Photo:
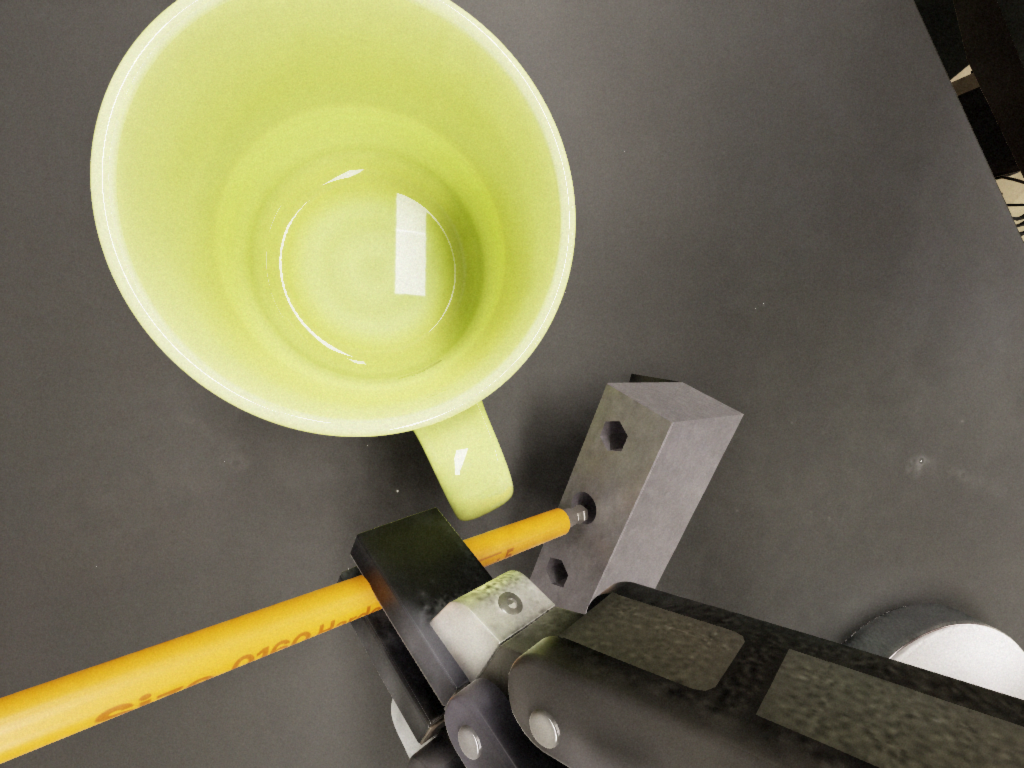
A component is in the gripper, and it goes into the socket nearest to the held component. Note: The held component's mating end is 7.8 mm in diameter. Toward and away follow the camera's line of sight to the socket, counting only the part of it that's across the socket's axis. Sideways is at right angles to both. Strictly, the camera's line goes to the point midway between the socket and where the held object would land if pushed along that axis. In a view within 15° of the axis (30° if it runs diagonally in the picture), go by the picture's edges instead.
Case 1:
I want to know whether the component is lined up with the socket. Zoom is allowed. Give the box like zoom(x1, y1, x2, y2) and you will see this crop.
zoom(530, 460, 640, 570)
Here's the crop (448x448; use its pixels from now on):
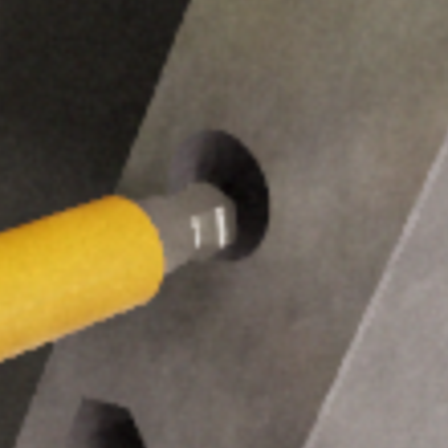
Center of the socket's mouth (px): (217, 195)
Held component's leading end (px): (217, 214)
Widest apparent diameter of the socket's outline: 136 px
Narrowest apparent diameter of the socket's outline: 98 px
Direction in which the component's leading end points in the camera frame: [0.72, -0.05, 0.70]
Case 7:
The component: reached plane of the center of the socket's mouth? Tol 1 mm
Yes
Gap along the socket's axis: 0.5 mm
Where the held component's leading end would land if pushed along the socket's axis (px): (221, 213)
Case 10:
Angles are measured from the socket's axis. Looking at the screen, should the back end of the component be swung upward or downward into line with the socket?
upward
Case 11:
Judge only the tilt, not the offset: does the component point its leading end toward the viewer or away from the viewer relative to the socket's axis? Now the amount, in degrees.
Away, 0.8°
